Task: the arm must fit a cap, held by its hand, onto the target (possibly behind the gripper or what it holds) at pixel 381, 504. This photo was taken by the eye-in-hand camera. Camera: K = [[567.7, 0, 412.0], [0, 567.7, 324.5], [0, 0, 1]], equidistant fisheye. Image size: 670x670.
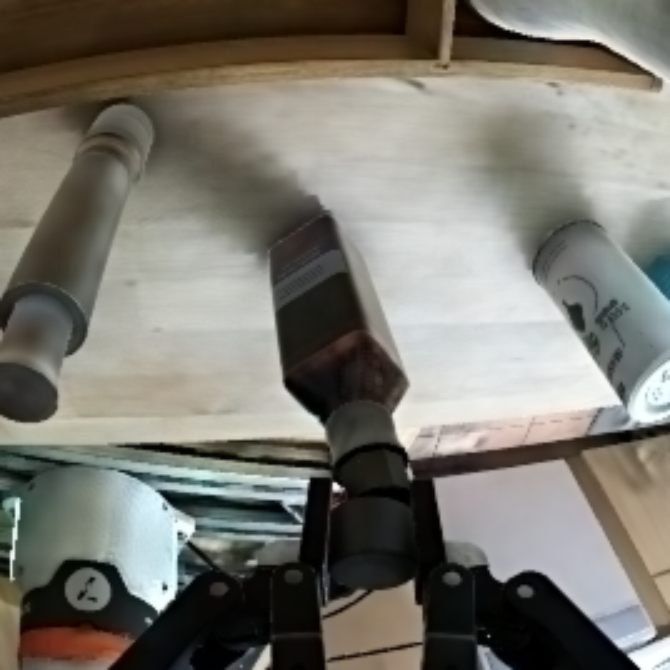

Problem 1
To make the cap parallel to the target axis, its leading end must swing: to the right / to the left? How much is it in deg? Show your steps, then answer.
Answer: Leading end at (371, 520)
10 mm back along its center line: (372, 548)
If it were straight, that would be at (379, 547)
The difference has a component of 7.0 px to the left
At about 3.35 px/mm, that's 7.0 / 3.35 = 2.1 mm
Its back end leans asin(2.1 / 10) = 12° that way, so its leading end points to the right
So: Left, 12 degrees
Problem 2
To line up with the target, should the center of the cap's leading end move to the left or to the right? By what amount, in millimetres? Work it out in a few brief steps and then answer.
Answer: Leading end at (371, 520), target at (381, 504)
Gap along the axis ≈ 6.4 mm
Pushed straight on, it lands at (367, 503)
Its miss has a component of 12.9 px to the left
Scale that way ≈ 3.15 px/mm
Offset = 12.9 / 3.15 = 4.1 mm
So: Right, 4.1 mm
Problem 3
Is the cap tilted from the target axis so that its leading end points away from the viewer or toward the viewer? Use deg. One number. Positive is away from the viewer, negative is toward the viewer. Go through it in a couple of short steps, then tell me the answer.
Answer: Leading end at (371, 520)
10 mm back along its center line: (372, 548)
If it were straight, that would be at (379, 547)
The difference has a component of 0.8 px toward the viewer
At about 1.47 px/mm, that's 0.8 / 1.47 = 0.5 mm
Its back end leans asin(0.5 / 10) = 3° that way, so its leading end points away from the viewer
So: 3
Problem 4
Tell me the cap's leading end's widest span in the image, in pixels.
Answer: 86 px
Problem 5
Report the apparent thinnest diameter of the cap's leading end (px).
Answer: 45 px
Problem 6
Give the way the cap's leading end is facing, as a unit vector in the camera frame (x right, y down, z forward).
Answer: [-0.05, -0.63, 0.78]
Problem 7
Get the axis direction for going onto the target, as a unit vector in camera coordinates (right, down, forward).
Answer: [-0.26, -0.63, 0.73]
